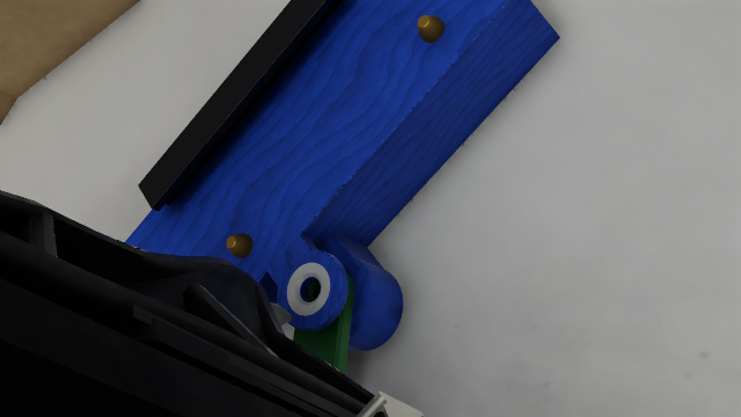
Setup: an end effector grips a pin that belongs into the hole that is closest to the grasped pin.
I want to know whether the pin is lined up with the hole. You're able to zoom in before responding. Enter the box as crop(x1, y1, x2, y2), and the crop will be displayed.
crop(210, 240, 360, 390)
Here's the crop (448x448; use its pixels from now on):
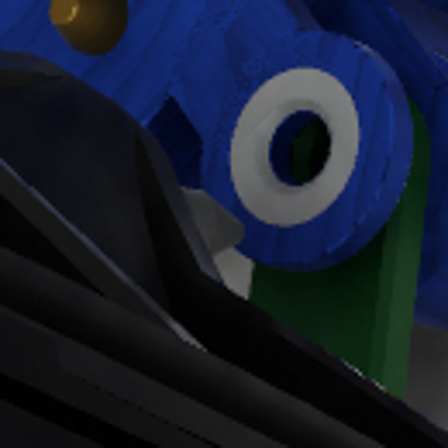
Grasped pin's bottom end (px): (235, 232)
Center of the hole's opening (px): (293, 146)
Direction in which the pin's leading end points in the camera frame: [0.51, 0.19, 0.84]
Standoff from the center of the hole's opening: 7.6 mm
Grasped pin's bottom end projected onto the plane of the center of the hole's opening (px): (282, 245)
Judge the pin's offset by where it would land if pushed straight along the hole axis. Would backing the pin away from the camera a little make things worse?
No
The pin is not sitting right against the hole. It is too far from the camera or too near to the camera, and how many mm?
Too near to the camera, by 2.4 mm.
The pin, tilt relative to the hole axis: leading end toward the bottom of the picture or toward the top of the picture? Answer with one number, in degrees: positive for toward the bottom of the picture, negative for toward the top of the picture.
-5
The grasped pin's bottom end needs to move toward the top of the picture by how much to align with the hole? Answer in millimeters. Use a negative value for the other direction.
9.7
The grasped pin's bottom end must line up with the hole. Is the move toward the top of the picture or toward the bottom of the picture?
Up
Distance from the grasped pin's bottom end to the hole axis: 10.0 mm
